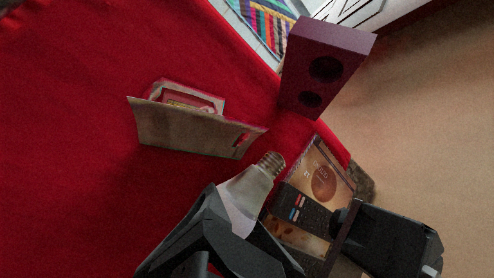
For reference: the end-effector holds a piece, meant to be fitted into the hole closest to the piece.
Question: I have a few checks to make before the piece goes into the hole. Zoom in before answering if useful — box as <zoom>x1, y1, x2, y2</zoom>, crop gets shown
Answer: <zoom>150, 10, 380, 240</zoom>
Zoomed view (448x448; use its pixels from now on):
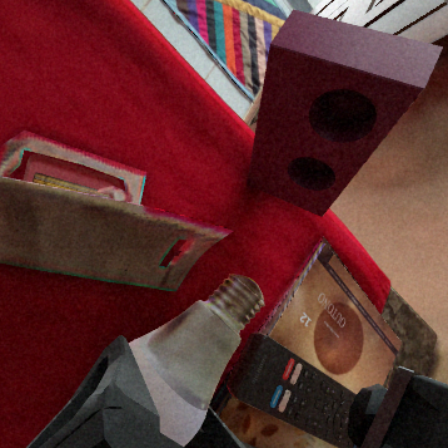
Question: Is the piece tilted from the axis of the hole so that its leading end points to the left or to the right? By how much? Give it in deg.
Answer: right, 14°
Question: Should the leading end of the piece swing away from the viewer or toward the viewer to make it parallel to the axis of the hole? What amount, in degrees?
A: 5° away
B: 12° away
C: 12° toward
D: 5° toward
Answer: A
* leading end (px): (253, 282)
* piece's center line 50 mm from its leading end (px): (193, 348)
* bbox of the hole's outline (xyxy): [287, 157, 335, 190]
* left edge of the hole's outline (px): (287, 165)
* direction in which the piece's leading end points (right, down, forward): [0.68, -0.72, 0.09]
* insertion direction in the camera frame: [0.51, -0.83, 0.23]
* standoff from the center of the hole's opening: 79.8 mm
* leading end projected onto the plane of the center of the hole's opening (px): (310, 174)
